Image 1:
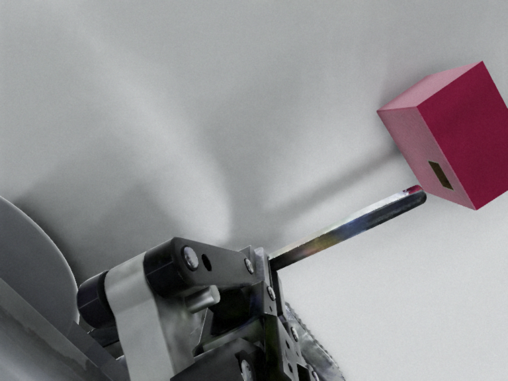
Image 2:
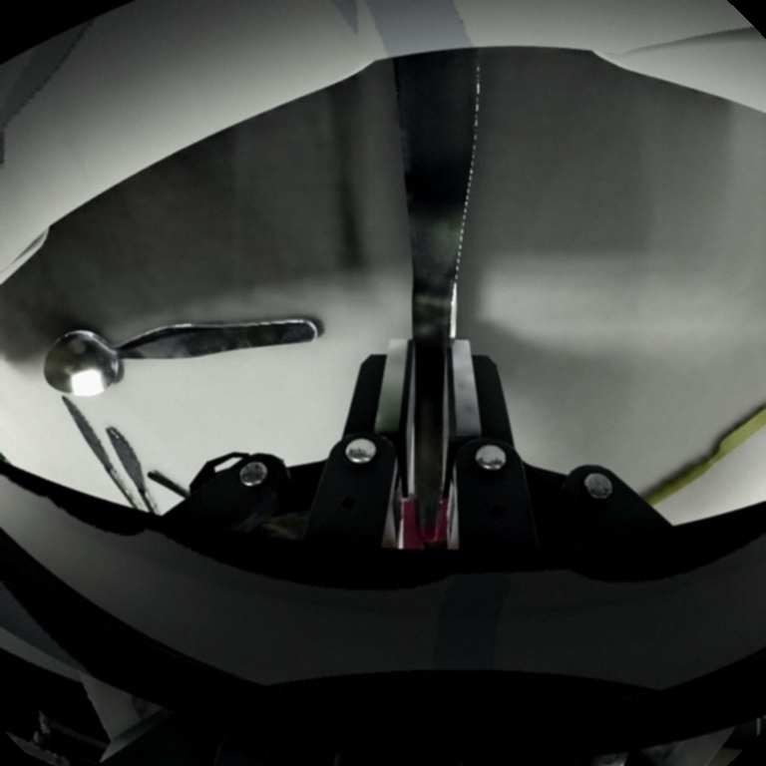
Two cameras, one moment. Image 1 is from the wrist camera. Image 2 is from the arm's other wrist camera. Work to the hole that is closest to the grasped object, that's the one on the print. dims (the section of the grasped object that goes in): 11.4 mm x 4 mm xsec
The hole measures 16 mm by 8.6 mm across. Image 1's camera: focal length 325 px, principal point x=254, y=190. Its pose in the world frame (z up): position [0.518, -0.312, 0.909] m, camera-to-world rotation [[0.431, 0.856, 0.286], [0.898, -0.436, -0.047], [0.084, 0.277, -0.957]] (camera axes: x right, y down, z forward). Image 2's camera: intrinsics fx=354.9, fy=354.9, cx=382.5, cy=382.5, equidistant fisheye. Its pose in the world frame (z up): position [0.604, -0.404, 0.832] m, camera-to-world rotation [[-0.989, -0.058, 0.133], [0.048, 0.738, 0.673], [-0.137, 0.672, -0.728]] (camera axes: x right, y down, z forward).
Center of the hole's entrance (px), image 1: x=440, y=175
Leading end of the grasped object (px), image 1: x=424, y=192
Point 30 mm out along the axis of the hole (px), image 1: x=386, y=210
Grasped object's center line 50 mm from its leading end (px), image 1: x=330, y=235
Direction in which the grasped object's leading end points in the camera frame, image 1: [0.89, -0.44, -0.14]
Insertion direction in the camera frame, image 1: [0.82, -0.57, -0.09]
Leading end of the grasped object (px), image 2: x=427, y=536
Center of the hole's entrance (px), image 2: x=437, y=548
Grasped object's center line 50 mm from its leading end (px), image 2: x=431, y=472
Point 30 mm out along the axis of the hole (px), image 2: x=431, y=523
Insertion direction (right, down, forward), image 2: [0.21, 0.74, 0.64]
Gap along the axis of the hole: 9.6 mm
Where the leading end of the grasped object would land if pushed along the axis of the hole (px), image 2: x=429, y=544
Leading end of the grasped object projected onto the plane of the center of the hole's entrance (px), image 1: x=441, y=181
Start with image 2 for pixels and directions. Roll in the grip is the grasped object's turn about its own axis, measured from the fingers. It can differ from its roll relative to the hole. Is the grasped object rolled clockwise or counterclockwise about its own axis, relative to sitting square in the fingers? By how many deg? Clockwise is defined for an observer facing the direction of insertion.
Clockwise, 19 degrees
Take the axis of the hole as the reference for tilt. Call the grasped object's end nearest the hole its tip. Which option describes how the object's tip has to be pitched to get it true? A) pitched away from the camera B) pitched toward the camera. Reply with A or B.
A
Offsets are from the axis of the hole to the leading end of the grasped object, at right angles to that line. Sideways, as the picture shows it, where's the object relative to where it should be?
Too far left
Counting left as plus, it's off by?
3.4 mm
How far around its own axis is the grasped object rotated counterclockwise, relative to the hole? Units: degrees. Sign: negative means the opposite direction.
-23
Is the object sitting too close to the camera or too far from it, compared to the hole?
Too far
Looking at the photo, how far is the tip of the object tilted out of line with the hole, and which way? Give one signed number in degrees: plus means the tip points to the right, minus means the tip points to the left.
-9°
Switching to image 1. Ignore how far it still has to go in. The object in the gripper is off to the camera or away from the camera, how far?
Away from the camera, 4.2 mm.
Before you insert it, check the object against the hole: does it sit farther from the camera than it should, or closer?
Farther
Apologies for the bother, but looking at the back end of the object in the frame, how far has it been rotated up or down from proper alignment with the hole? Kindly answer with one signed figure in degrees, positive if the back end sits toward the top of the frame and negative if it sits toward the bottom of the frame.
+9°
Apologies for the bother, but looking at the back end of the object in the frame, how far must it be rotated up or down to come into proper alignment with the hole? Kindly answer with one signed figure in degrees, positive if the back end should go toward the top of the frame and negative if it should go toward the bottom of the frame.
-9°
